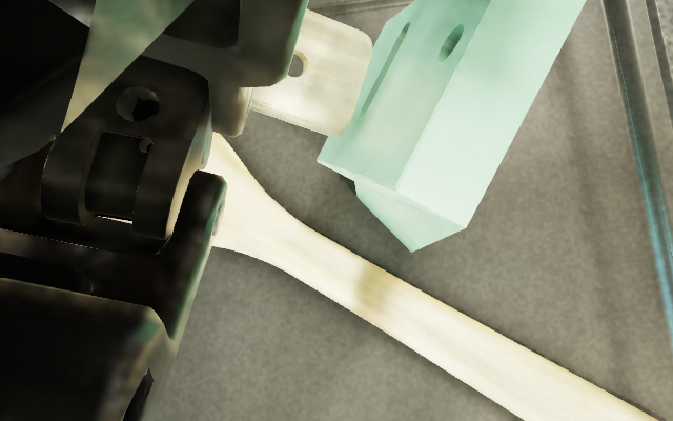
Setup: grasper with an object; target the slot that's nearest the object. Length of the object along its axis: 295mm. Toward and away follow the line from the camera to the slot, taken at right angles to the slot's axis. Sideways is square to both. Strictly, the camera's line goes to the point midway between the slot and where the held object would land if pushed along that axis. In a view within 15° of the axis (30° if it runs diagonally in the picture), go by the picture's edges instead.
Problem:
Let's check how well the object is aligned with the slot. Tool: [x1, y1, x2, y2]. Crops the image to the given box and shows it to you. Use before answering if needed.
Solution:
[250, 0, 490, 240]
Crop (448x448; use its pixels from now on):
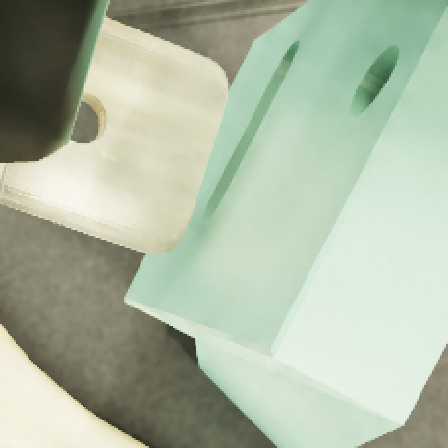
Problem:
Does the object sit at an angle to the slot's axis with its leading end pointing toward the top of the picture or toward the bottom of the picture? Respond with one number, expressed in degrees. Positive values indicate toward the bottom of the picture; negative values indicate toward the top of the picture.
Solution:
-8
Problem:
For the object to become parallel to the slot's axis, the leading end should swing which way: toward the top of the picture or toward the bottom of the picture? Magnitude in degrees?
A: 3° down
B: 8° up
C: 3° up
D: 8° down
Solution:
D
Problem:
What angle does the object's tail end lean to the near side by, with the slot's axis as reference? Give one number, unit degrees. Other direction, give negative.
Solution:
7
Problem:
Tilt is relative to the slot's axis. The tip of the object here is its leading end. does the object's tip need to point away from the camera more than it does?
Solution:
no
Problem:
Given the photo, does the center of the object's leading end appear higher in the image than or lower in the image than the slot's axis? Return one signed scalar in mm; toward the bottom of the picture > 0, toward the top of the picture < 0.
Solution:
7.0
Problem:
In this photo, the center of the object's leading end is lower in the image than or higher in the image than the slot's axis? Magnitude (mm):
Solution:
lower, 7.0 mm
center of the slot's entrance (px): (249, 132)
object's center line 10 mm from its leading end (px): (134, 141)
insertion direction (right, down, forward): [0.87, 0.43, 0.25]
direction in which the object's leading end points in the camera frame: [0.91, 0.26, 0.32]
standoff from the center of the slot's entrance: 3.9 mm
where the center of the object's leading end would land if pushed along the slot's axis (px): (226, 180)
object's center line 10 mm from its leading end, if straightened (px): (138, 129)
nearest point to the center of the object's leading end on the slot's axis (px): (225, 118)
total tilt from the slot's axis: 11°
